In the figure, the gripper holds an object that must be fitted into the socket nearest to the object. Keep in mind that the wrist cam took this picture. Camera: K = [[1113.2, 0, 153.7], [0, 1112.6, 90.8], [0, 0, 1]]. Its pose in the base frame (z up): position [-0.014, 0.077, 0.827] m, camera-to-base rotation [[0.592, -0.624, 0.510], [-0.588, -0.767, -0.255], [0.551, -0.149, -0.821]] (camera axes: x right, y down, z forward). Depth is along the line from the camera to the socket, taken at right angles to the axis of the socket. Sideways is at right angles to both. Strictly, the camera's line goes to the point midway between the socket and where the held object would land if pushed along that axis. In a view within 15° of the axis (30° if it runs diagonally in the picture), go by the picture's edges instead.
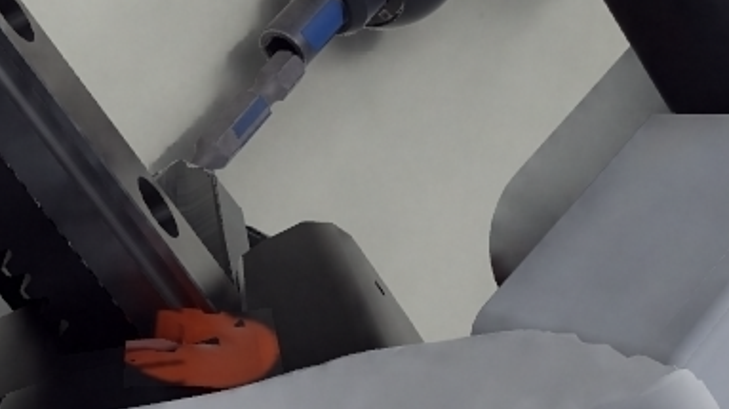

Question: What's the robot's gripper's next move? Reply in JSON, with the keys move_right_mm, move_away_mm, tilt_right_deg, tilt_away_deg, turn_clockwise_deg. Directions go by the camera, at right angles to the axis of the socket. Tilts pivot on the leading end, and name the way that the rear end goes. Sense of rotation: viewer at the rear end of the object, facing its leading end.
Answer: {"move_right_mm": -2.6, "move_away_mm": 1.7, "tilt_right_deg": 0, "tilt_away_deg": 0, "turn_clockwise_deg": 0}
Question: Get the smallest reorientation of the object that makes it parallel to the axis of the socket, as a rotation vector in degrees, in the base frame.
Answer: [0, 0, 0]
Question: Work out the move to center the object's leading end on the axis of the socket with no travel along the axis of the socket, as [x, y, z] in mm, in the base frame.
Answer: [0.0, 1.8, -2.5]
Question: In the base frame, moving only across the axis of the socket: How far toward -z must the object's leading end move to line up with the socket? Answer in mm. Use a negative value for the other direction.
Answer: 2.5
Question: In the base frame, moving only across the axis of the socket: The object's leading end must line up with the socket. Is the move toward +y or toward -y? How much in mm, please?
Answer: +y, 1.8 mm
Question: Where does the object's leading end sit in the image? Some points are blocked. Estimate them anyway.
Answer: (291, 62)
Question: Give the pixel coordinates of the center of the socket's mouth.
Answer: (282, 52)
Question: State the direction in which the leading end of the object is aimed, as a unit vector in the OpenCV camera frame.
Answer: [0.60, -0.61, 0.52]
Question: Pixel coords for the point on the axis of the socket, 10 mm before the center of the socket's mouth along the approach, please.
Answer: (251, 85)
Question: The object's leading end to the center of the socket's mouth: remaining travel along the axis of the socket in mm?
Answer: 1.5 mm
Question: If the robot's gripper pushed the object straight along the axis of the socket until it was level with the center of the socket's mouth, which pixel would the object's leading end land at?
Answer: (296, 57)
